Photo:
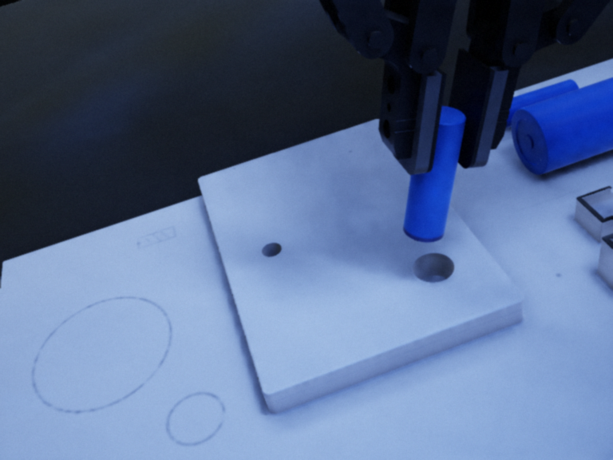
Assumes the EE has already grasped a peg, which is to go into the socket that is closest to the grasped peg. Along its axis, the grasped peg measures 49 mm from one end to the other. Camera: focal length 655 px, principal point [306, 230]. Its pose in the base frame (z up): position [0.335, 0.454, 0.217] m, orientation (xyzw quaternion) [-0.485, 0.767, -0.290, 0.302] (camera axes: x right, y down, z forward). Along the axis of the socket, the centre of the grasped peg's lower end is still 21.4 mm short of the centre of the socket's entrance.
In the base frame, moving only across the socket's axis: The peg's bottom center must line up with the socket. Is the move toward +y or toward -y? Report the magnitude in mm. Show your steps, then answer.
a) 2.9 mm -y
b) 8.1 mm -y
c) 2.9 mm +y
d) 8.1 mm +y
Move to the right ≈ 2.7 mm, along [-0.43, -0.90, 0.00]
Move away from the viewer ≈ 1.2 mm, along [0.90, -0.43, 0.00]
y: 2.7 × -0.9 + 1.2 × -0.43 = -2.9 mm
Final answer: a

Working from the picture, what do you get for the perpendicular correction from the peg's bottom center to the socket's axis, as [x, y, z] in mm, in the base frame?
[0.0, -2.9, 0.0]

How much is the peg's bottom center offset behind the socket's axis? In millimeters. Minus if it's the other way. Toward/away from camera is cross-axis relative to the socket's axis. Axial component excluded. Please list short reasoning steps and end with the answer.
Bottom at [423, 231], socket at [433, 267]
Gap along the axis ≈ 21.4 mm
Pushed straight in, it lands at [426, 269]
Its miss has a component of 2.1 px toward the viewer
Scale that way ≈ 1.74 px/mm
Offset = 2.1 / 1.74 = 1.2 mm
Final answer: -1.2

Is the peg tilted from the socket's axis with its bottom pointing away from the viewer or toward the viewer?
toward

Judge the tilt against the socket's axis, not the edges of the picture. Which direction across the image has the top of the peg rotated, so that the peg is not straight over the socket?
Right

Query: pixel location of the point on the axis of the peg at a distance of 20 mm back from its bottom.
[430, 187]

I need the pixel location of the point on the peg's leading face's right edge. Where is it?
[444, 233]

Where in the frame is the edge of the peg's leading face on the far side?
[422, 220]

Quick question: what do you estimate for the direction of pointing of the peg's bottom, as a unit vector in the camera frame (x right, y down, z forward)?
[-0.04, 0.83, 0.56]
